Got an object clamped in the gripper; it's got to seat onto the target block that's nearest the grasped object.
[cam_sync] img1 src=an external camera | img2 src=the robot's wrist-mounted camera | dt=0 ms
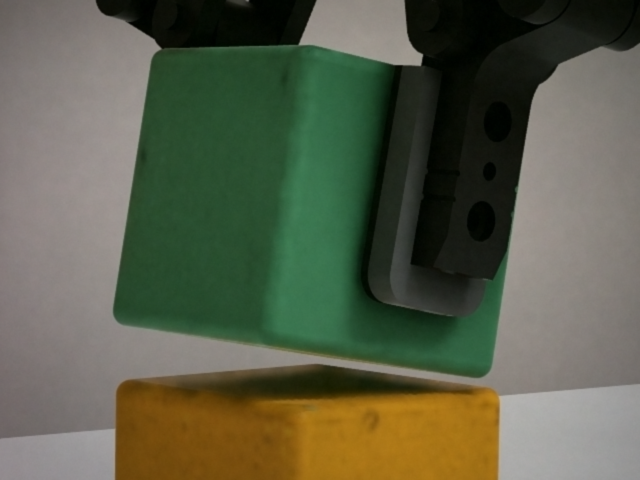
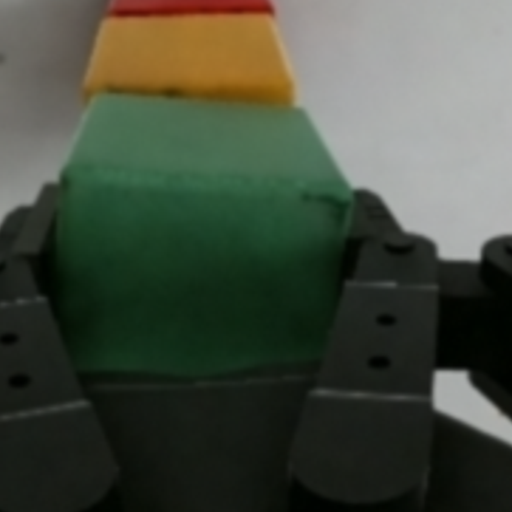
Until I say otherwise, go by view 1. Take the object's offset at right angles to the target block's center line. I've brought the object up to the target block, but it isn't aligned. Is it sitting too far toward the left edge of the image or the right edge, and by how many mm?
The left edge, 1.7 mm
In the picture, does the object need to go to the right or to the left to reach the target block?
It needs to go to the right.
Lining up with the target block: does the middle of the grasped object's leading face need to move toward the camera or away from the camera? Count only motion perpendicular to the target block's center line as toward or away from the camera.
away
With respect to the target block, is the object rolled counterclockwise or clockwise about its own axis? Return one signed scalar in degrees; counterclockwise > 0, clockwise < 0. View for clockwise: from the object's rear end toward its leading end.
-6
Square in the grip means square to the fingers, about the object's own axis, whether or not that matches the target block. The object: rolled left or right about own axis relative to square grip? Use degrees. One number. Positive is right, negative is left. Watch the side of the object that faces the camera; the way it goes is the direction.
-7
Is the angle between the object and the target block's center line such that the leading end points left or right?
left
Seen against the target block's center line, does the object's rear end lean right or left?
right
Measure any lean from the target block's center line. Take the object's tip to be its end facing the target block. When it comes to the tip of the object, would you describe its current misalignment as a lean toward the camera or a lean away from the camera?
Toward
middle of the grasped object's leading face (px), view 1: (298, 352)
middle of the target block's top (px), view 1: (307, 383)
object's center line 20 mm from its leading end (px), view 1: (315, 234)
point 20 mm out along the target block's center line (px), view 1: (309, 264)
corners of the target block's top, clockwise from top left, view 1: (112, 378), (317, 361), (503, 387), (296, 408)
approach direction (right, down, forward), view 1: [-0.02, 1.00, 0.06]
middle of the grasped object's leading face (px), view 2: (192, 199)
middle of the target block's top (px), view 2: (192, 178)
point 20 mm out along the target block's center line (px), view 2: (193, 229)
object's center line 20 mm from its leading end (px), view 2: (194, 238)
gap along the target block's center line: 5.4 mm
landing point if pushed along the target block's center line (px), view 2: (192, 186)
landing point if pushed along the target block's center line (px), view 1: (297, 383)
